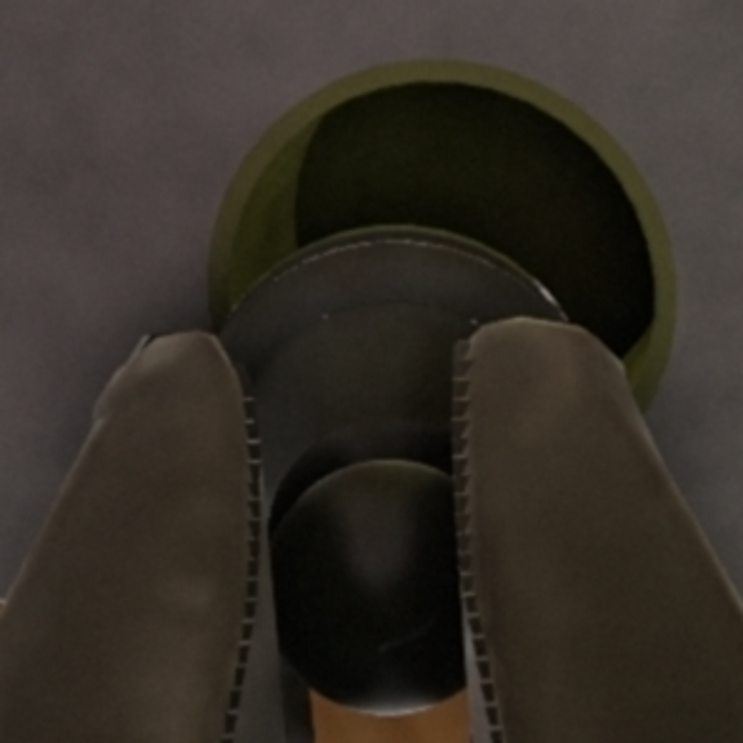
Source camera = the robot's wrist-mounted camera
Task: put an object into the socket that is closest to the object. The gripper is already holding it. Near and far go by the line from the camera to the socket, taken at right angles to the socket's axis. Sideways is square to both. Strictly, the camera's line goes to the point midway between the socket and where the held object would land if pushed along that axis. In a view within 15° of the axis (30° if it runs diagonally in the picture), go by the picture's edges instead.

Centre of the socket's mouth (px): [440, 294]
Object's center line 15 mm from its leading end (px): [390, 540]
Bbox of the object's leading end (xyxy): [198, 221, 595, 601]
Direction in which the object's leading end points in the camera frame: [-0.03, -0.27, 0.96]
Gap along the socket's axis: 0.5 cm
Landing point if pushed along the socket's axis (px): [416, 383]
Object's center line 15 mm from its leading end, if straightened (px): [330, 527]
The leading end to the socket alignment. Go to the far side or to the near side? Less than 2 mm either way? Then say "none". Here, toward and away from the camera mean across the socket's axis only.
Near side
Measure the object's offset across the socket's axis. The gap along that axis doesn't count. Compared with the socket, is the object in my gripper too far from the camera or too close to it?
It's too far from the camera.
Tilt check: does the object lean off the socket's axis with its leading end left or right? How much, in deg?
8 degrees left
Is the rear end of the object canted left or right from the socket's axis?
Right
